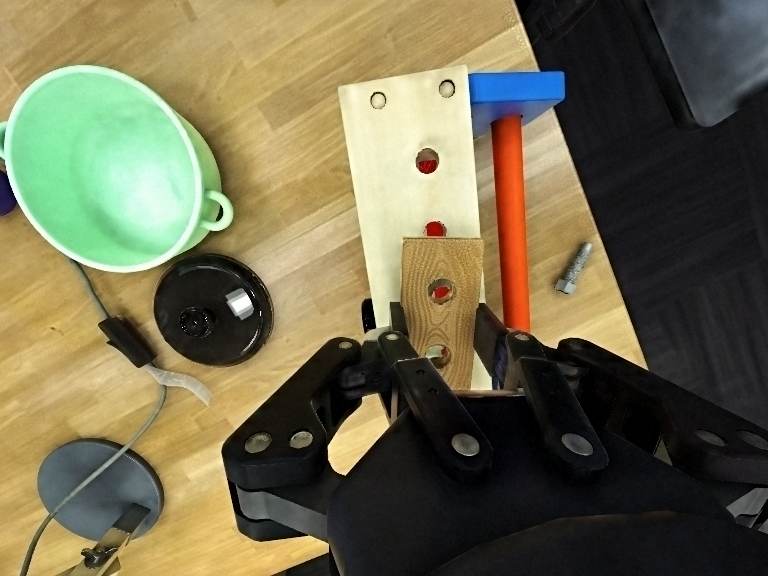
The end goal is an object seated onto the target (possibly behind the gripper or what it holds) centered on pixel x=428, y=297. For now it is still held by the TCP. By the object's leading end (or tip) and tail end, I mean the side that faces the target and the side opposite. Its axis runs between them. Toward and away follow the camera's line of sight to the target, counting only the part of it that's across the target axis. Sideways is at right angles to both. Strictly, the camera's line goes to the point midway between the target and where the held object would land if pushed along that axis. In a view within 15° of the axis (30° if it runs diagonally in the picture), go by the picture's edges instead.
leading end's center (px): [435, 317]
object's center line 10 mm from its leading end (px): [438, 324]
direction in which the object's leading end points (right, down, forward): [-0.02, -0.25, 0.97]
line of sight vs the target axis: 16°
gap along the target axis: 23.1 mm
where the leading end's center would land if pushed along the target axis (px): [429, 306]

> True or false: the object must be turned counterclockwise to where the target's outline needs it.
True

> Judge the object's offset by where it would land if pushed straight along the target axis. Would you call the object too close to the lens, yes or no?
No

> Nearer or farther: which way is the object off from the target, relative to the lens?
Farther

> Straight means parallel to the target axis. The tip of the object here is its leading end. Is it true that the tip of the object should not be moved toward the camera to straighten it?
Yes
